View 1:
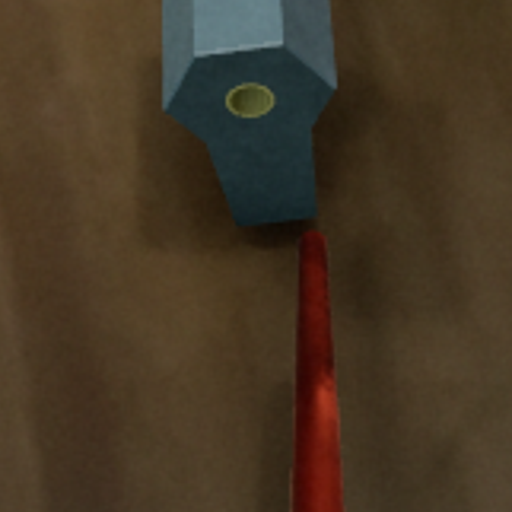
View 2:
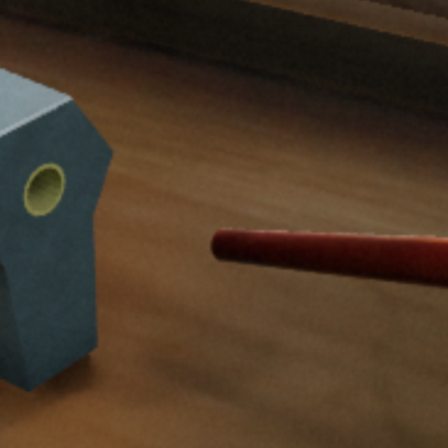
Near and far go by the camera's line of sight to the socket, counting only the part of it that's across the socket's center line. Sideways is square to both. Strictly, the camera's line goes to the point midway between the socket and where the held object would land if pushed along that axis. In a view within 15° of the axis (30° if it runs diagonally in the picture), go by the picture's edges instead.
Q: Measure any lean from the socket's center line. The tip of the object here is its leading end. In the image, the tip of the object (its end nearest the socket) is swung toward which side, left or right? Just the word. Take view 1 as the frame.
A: right
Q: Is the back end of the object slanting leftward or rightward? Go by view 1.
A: It slants leftward.
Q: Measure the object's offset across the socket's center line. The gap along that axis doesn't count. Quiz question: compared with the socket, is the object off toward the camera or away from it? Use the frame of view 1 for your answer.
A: Away from it
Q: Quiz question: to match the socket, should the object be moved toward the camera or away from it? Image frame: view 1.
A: Toward it
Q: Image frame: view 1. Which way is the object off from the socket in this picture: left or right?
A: right
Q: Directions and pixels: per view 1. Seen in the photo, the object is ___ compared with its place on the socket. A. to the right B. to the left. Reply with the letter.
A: A
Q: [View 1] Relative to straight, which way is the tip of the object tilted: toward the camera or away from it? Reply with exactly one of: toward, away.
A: away
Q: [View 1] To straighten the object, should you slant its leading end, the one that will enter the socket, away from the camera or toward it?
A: toward
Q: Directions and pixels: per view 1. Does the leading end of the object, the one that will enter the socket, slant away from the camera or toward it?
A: away
